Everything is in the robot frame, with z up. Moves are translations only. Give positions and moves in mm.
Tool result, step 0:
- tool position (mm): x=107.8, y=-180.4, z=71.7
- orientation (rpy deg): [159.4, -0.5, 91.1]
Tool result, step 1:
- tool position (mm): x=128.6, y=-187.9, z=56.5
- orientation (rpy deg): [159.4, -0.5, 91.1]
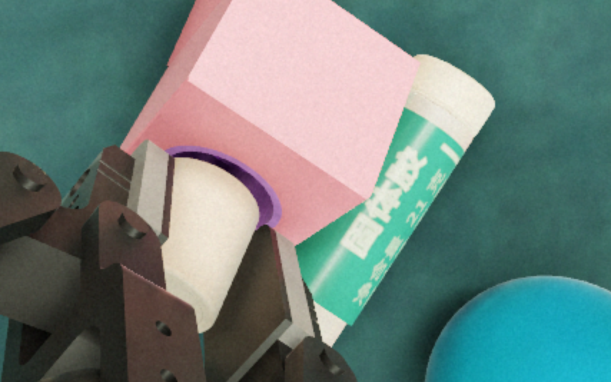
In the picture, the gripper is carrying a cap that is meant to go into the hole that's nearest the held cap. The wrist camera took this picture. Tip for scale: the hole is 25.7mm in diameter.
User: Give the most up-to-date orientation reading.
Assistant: [159.4, -0.5, 91.1]
